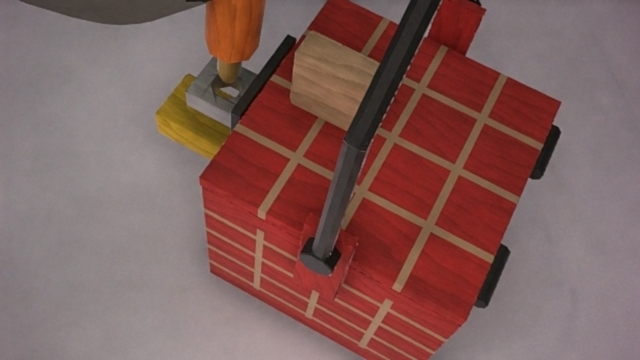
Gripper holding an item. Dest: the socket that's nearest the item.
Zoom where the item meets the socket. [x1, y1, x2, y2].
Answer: [170, 0, 280, 110]
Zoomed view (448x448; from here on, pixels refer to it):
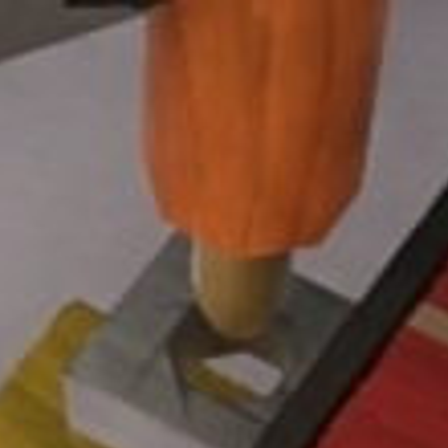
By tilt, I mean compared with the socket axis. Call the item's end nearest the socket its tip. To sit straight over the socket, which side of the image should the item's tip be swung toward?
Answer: Right
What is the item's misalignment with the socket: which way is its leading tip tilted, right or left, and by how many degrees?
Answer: Left, 4 degrees
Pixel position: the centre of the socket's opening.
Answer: (234, 347)
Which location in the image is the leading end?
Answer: (236, 321)
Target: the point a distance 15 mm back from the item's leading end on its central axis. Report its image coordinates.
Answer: (250, 181)
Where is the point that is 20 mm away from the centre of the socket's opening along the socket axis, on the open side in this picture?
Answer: (230, 161)
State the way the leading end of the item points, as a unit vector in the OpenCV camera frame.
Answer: [-0.17, 0.47, 0.87]
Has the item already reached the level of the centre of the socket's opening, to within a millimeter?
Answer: No
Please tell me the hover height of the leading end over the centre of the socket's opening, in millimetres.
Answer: 3
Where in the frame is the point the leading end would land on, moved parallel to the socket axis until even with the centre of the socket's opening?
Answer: (237, 349)
